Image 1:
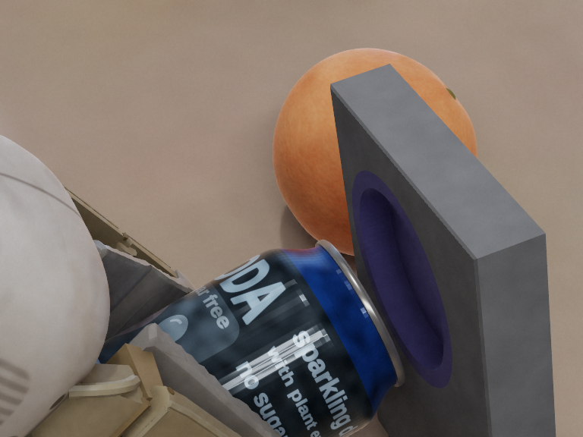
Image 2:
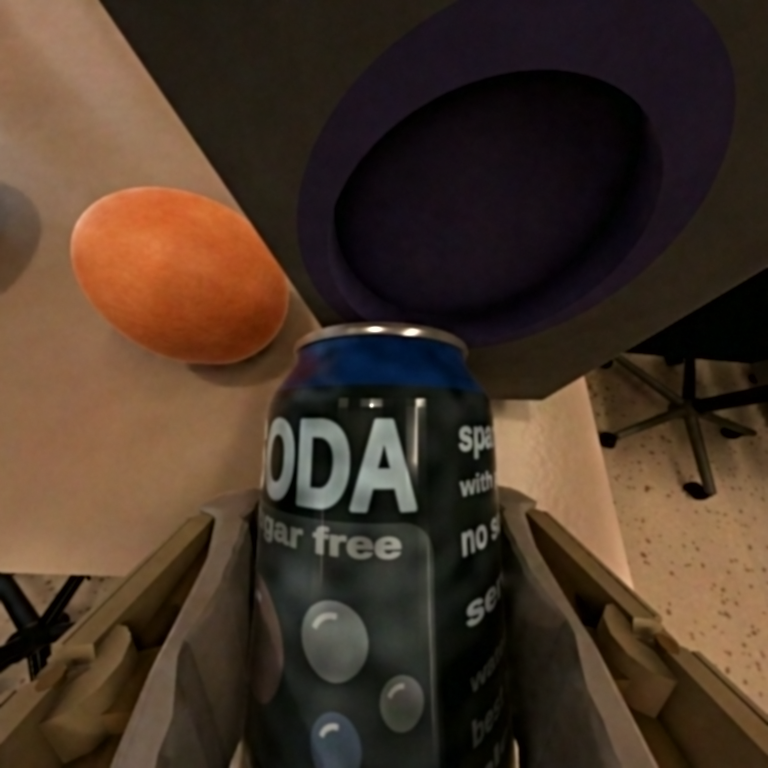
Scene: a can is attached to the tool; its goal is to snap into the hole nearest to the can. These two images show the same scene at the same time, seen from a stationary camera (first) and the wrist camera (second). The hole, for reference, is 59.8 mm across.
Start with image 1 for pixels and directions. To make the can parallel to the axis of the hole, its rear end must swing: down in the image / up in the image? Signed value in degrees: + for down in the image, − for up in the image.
-9

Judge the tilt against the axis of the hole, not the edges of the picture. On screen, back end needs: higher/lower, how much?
Higher, 9°
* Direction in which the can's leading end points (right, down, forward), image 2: [0.01, -0.99, 0.16]
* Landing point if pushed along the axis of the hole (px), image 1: (379, 305)

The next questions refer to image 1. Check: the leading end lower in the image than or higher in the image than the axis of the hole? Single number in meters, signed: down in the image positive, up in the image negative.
0.0053

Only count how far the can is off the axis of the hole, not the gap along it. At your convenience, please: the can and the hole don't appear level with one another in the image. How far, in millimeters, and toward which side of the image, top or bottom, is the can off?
Toward the bottom, 5.3 mm
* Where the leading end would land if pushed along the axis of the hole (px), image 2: (382, 340)
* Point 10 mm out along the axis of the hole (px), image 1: (370, 290)
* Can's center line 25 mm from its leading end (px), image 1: (297, 347)
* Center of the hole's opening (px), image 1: (400, 279)
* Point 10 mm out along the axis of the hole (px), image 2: (466, 314)

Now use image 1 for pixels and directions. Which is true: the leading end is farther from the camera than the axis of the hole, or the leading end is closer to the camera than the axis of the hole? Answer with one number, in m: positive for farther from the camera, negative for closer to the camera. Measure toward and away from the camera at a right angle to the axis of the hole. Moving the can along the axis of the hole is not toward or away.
0.0352

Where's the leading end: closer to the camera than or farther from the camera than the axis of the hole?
Farther
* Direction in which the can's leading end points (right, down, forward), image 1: [0.87, -0.48, 0.13]
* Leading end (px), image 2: (381, 354)
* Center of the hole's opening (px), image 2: (464, 276)

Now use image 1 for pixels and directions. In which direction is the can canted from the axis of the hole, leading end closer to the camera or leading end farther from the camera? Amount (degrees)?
6° closer

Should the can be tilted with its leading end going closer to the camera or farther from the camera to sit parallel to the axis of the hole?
Farther
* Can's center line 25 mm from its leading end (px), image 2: (380, 431)
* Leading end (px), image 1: (363, 310)

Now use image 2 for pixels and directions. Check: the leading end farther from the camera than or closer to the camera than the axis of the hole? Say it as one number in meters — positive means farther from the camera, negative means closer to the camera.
0.0283

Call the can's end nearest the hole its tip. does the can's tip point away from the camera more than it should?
no

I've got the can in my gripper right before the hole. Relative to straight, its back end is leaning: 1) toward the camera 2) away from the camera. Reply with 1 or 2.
2
